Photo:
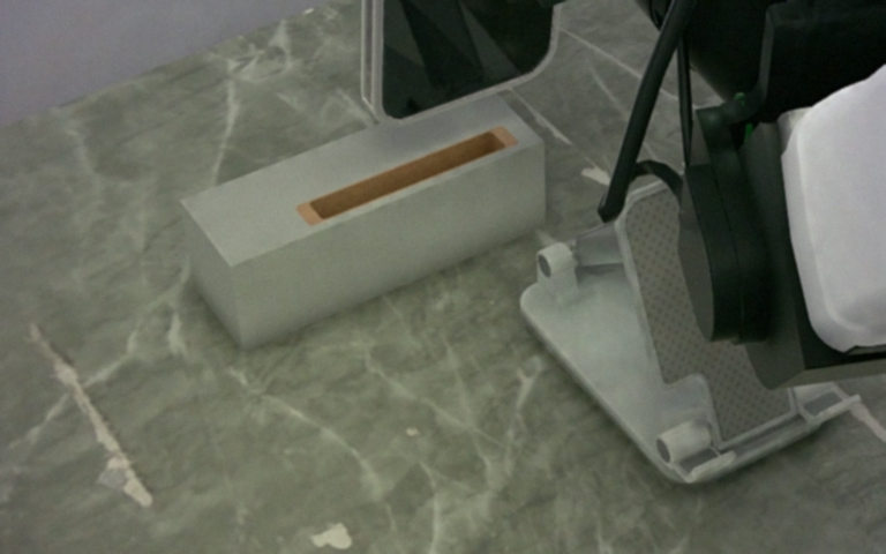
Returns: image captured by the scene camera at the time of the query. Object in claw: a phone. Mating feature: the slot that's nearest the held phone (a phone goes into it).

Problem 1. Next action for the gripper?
Tilt the phone's back end 4° left and 4° to the far side, pivoting on its leading end. Move the phone 20.0 mm left and 7.5 mm to the near side. Then push it straight in.
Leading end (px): [459, 96]
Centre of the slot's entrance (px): [408, 174]
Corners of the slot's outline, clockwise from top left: [308, 202], [490, 130], [506, 146], [322, 220]
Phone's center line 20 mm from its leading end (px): [461, 53]
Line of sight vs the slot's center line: 51°
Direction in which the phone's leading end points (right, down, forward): [-0.04, 0.69, 0.72]
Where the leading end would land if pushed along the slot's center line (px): [462, 158]
